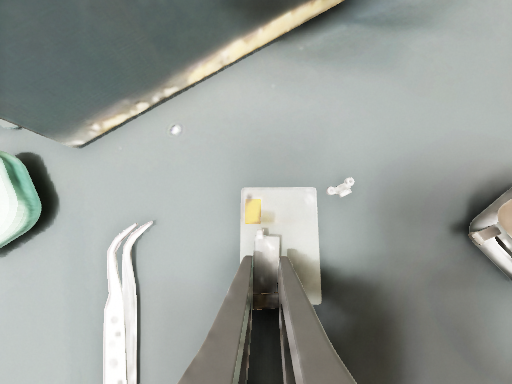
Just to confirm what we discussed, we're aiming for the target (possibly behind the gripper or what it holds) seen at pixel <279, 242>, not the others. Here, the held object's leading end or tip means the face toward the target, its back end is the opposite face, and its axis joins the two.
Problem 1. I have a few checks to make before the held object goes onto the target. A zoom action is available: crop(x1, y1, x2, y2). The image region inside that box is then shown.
crop(110, 84, 410, 384)
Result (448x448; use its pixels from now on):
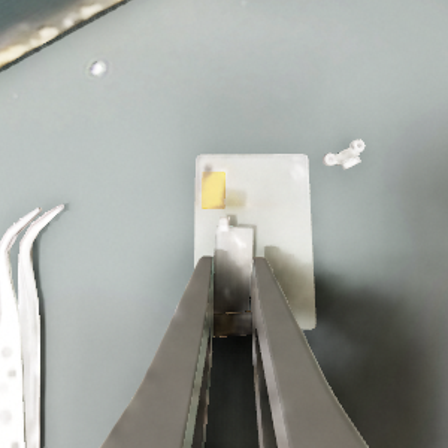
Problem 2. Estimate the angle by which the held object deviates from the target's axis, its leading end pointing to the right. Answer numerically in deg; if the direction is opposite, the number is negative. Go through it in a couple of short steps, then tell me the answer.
Leading end at (232, 277)
10 mm back along its center line: (232, 287)
If it were straight, that would be at (231, 287)
The difference has a component of 1.0 px to the right
At about 4.02 px/mm, that's 1.0 / 4.02 = 0.2 mm
Its back end leans asin(0.2 / 10) = 1° that way, so its leading end points to the left
Answer: -1
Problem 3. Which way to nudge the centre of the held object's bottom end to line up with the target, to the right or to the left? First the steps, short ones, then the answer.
Leading end at (232, 277), target at (252, 236)
Gap along the axis ≈ 2.0 mm
Pushed straight on, it lands at (232, 275)
Its miss has a component of 20.4 px to the left
Scale that way ≈ 3.42 px/mm
Offset = 20.4 / 3.42 = 6.0 mm
Answer: right
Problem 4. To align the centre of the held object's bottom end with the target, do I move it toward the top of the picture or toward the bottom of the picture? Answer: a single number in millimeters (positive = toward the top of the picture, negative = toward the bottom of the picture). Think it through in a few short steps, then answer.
Leading end at (232, 277), target at (252, 236)
Gap along the axis ≈ 2.0 mm
Pushed straight on, it lands at (232, 275)
Its miss has a component of 38.8 px toward the bottom of the picture
Scale that way ≈ 3.54 px/mm
Offset = 38.8 / 3.54 = 11.0 mm
Answer: 11.0
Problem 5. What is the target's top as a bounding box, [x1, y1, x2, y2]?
[192, 153, 317, 330]
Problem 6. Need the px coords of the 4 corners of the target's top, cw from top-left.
(195, 154), (308, 153), (317, 330), (192, 326)
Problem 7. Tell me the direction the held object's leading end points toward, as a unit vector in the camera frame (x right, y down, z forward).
[0.04, 0.16, 0.99]
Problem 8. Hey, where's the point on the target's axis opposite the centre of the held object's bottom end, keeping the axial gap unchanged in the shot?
(252, 237)
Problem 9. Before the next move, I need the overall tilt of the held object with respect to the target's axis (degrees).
1°
